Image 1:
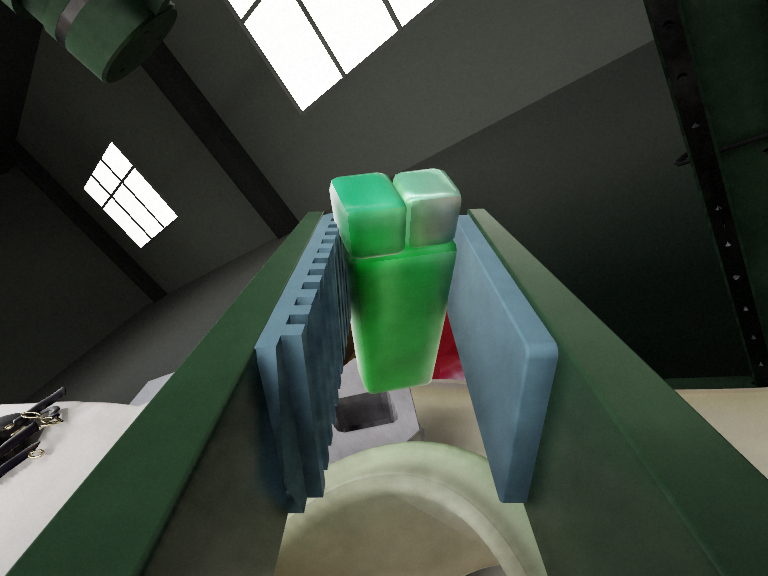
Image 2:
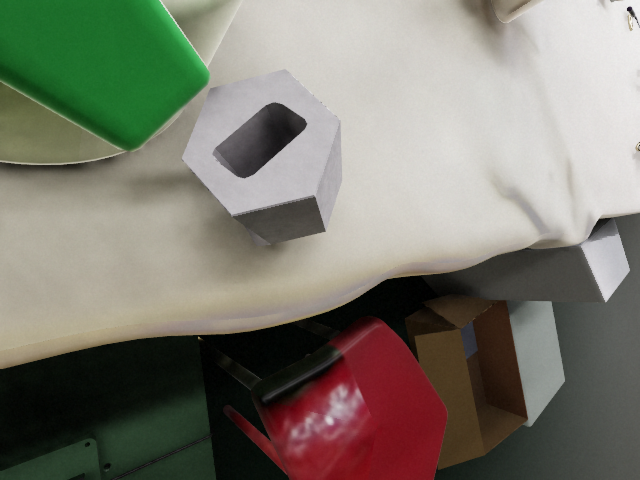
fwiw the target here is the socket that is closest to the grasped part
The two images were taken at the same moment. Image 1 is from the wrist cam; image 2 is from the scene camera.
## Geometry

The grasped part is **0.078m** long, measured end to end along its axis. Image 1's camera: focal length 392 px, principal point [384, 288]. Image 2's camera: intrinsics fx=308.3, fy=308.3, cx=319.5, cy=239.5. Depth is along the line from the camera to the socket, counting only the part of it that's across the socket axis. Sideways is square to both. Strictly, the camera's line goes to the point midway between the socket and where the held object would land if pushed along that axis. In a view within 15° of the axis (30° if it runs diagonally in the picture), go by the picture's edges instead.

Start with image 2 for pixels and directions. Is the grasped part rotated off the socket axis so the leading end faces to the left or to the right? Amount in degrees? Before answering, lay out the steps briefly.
Leading end at [158, 105]
10 mm back along its center line: [115, 68]
If it were straight, that would be at [119, 66]
The difference has a component of 4.7 px to the left
At about 6.6 px/mm, that's 4.7 / 6.6 = 0.7 mm
Its tail end leans asin(0.7 / 10) = 4° that way, so its leading end points to the right
Final answer: 4° right
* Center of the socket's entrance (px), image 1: [362, 410]
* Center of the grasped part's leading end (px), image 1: [394, 377]
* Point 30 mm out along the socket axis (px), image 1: [351, 379]
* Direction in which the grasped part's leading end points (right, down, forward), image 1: [0.00, 0.58, 0.81]
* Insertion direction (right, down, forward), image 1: [0.07, 0.59, 0.81]
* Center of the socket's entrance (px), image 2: [259, 138]
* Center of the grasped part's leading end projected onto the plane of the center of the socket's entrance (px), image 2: [219, 168]
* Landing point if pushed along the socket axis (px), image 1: [398, 406]

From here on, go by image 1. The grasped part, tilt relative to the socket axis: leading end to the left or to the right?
Left

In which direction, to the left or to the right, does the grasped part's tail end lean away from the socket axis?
Right

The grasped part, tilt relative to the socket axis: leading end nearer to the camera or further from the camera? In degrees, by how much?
1° further

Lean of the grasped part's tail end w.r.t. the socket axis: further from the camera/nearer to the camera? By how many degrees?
1° nearer
